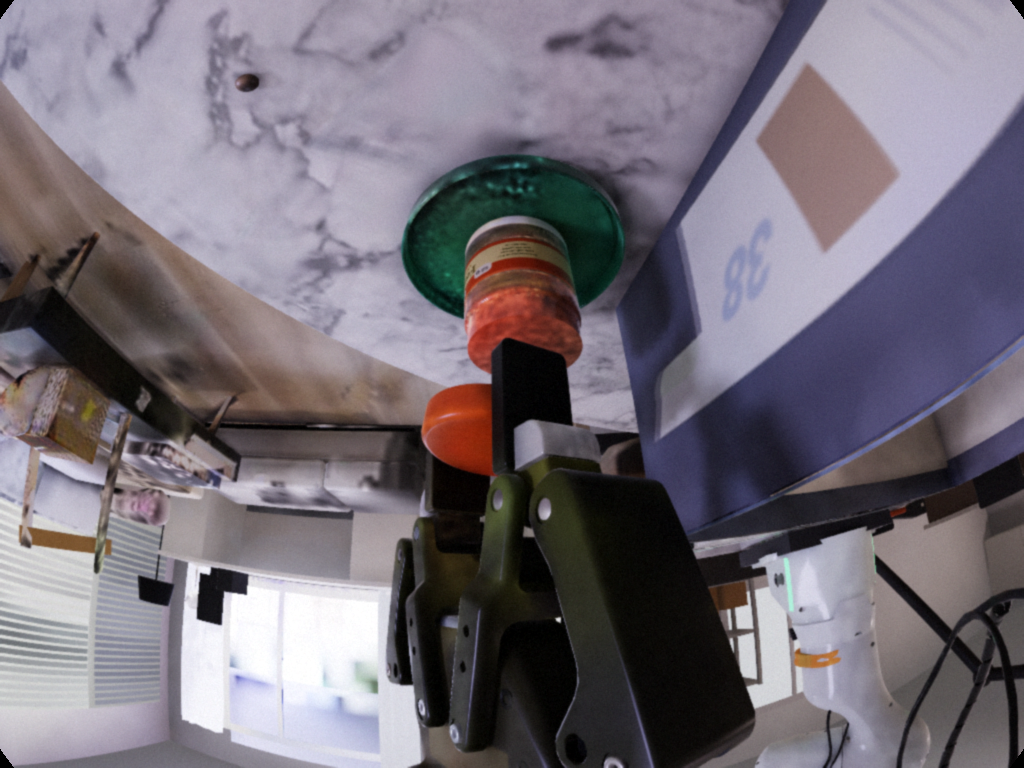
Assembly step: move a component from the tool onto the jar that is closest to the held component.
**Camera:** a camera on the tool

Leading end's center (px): (493, 421)
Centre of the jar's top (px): (525, 350)
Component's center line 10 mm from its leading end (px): (489, 450)
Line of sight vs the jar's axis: 56.4 degrees
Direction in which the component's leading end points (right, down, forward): [0.10, -0.82, 0.56]
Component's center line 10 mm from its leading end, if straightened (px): (494, 451)
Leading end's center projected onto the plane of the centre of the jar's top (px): (492, 353)
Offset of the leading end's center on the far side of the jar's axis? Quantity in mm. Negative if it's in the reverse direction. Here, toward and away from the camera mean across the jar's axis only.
0.9
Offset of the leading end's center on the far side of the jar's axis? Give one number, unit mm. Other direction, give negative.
0.9
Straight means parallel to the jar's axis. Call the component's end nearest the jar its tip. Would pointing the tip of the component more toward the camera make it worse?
No
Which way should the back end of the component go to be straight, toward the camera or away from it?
Away from the camera, by 4.9°.
